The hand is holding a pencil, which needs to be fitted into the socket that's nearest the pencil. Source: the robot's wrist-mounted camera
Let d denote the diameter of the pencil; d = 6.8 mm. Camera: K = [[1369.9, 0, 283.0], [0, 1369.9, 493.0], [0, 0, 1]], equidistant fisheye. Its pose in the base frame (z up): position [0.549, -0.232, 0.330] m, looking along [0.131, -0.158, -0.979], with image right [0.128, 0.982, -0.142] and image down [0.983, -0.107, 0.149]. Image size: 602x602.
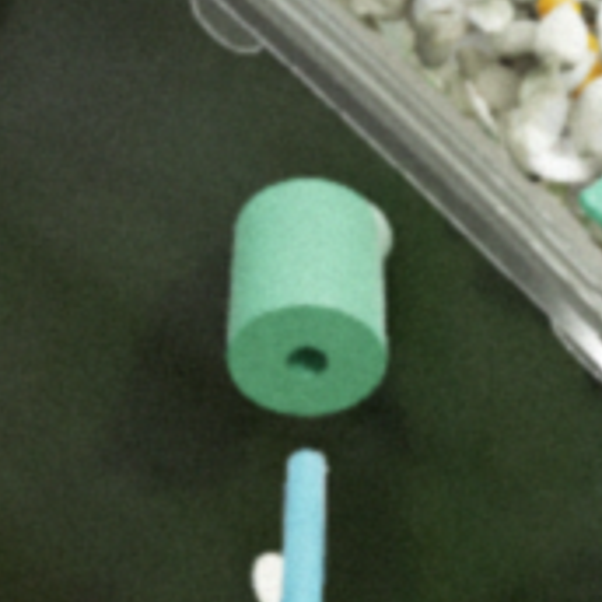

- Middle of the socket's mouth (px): (306, 362)
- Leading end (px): (306, 460)
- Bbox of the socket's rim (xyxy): [285, 347, 327, 377]
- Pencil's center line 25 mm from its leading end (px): (302, 575)
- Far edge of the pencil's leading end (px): (306, 472)
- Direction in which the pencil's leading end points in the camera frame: [0.04, -0.78, 0.62]
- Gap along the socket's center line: 0.0305 m
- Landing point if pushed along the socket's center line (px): (308, 339)
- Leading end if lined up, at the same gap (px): (305, 482)
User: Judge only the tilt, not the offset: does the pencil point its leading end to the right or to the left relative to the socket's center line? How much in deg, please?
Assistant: Right, 1 degree
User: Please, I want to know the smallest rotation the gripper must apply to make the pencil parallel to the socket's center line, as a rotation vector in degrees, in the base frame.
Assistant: [-1, 0, 1]
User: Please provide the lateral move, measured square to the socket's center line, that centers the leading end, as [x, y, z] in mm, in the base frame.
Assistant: [4.4, -1.4, -4.0]
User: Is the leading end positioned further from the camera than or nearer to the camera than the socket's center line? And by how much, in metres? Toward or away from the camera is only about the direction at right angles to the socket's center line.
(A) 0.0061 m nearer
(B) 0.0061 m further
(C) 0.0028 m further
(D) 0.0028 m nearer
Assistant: A
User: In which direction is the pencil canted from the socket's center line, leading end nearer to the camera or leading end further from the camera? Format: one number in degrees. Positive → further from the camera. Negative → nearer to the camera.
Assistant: -1
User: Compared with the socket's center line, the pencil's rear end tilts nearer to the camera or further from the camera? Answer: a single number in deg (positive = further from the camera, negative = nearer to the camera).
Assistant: 1
